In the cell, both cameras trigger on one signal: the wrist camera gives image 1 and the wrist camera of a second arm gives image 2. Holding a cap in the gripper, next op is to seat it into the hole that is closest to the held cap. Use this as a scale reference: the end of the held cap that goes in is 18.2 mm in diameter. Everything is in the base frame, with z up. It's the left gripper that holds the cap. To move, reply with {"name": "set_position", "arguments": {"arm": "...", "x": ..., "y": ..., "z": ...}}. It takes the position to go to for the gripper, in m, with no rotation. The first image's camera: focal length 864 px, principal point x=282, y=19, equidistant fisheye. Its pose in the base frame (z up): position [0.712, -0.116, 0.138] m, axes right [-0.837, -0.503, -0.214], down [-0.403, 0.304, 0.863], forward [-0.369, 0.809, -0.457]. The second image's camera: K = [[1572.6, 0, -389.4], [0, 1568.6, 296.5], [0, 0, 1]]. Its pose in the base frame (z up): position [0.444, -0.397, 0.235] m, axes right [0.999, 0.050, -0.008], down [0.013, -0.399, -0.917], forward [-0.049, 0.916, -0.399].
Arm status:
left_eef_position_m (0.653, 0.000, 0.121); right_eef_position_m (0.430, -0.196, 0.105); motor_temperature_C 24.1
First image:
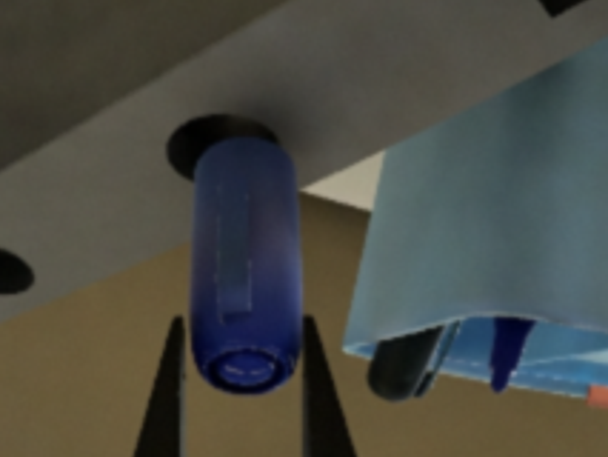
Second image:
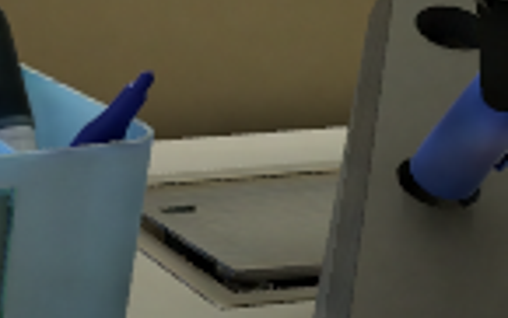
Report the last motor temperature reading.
24.1 C
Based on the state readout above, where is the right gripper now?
(0.430, -0.196, 0.105)
